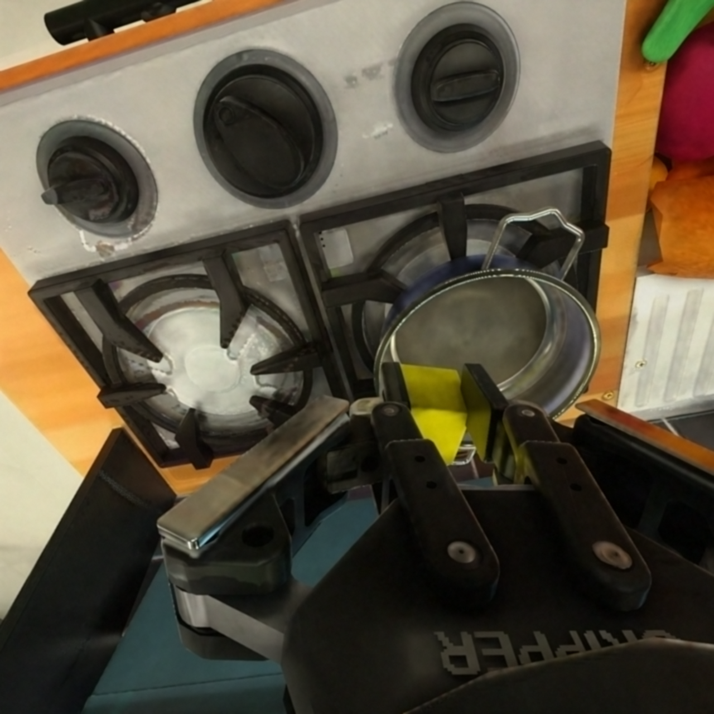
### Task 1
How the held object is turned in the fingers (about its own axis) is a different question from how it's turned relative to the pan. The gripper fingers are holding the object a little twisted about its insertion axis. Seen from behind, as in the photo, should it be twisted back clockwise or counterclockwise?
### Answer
Counterclockwise
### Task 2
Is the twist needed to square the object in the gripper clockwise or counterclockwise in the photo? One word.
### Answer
counterclockwise
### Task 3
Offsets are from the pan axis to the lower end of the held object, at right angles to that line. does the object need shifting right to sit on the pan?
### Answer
yes
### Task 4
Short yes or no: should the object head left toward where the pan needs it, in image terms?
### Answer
No
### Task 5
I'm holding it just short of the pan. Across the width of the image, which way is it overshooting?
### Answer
To the left.
